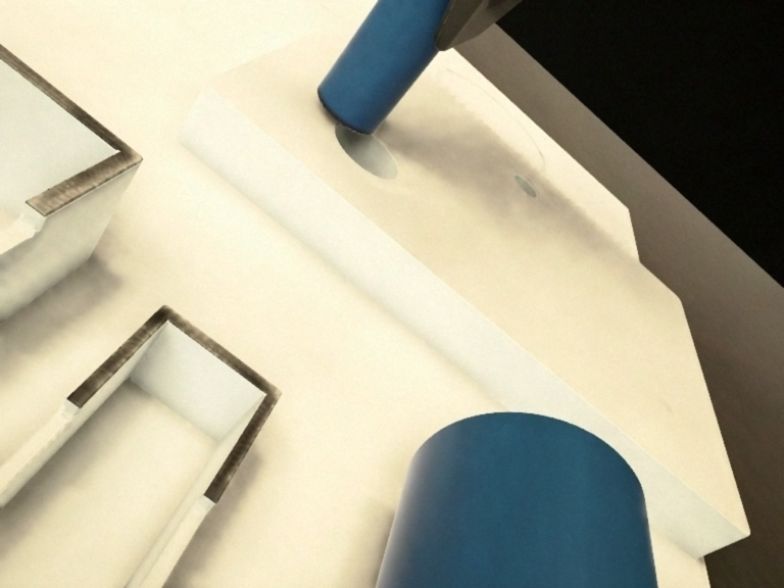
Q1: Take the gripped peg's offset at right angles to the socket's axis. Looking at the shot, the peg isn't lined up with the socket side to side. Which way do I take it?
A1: Right

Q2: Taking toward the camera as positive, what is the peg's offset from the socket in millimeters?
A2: -4 mm

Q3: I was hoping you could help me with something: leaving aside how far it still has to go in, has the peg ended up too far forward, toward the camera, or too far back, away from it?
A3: back
